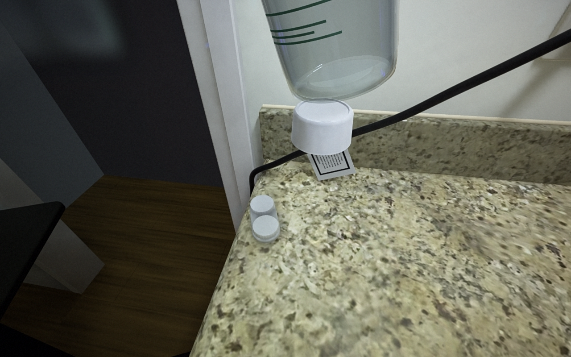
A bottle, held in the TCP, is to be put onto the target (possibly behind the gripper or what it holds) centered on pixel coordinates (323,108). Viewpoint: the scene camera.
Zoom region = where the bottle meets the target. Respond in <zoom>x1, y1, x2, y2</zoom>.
<zoom>250, 0, 430, 180</zoom>
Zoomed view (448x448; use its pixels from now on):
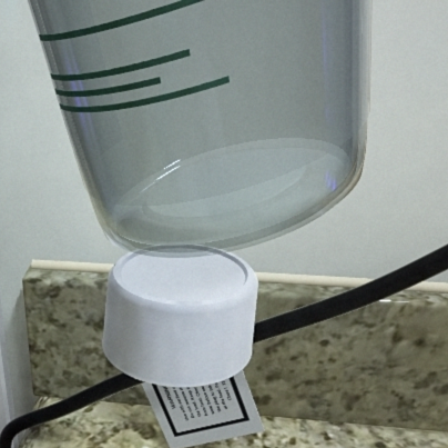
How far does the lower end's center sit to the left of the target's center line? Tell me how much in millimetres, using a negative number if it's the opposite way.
-7.5
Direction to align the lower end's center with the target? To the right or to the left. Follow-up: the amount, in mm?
left, 7.5 mm
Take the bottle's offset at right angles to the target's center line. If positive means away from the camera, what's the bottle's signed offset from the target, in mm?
+6.0 mm
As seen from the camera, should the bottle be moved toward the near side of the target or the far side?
near
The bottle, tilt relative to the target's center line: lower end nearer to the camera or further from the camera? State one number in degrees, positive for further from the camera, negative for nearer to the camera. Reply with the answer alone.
3
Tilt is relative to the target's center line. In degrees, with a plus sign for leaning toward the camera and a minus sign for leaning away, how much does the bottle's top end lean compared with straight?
+3°
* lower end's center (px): (225, 198)
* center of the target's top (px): (182, 270)
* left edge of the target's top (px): (110, 265)
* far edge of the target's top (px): (187, 241)
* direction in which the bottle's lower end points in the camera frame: [0.29, 0.72, 0.64]
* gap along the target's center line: 14.4 mm
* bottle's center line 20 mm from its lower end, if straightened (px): (238, 93)
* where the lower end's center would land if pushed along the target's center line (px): (216, 261)
